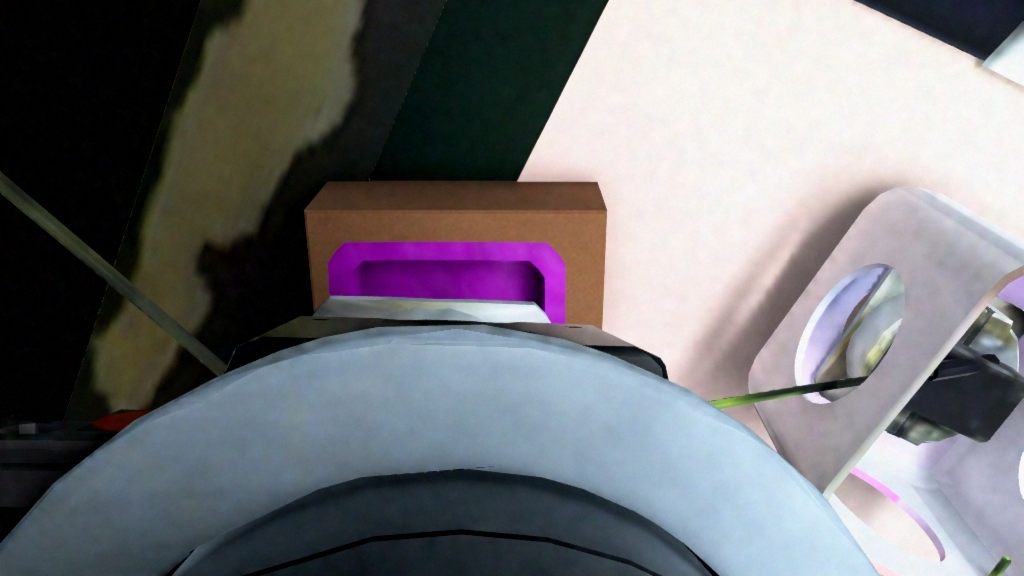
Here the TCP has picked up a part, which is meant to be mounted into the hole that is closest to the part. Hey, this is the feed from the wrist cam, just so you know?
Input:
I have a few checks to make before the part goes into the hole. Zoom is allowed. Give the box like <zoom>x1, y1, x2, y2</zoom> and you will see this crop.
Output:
<zoom>240, 60, 750, 570</zoom>
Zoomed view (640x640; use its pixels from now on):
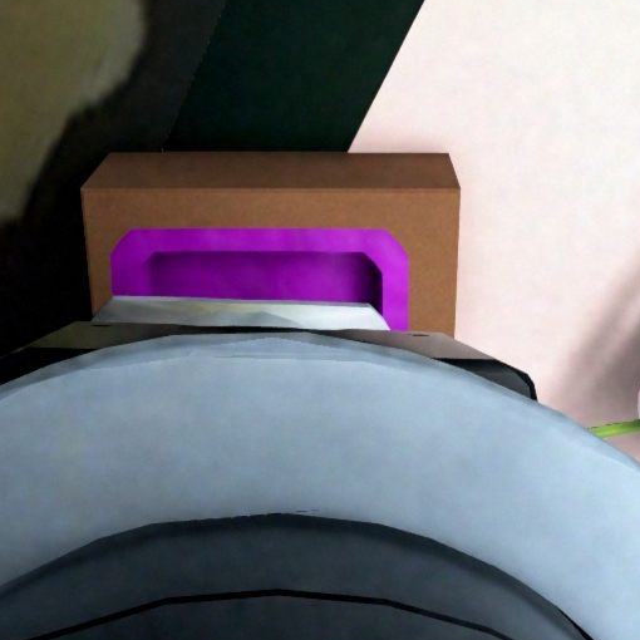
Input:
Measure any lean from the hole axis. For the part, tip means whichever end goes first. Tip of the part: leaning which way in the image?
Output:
Left
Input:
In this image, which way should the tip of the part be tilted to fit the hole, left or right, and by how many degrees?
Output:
Right, 4 degrees
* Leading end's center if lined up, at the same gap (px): (243, 462)
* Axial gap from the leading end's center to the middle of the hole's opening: 44.0 mm
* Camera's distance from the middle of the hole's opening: 23.4 cm
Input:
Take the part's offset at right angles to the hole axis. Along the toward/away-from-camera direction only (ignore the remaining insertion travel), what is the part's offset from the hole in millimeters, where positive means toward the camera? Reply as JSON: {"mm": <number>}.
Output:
{"mm": 8.1}
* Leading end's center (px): (239, 421)
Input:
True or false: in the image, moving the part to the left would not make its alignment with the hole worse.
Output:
False
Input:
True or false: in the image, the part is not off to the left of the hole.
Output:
False
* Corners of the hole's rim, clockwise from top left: (133, 251), (384, 251), (381, 454), (149, 453)
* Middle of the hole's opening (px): (262, 356)
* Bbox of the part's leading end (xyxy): [88, 291, 393, 537]
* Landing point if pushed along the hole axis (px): (259, 321)
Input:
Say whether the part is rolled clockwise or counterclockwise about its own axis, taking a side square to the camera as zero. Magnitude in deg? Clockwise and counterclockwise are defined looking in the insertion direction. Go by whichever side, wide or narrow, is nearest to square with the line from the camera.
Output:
1° counterclockwise
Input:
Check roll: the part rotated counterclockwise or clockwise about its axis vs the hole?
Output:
Clockwise
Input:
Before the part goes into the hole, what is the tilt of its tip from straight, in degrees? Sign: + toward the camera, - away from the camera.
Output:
-2°
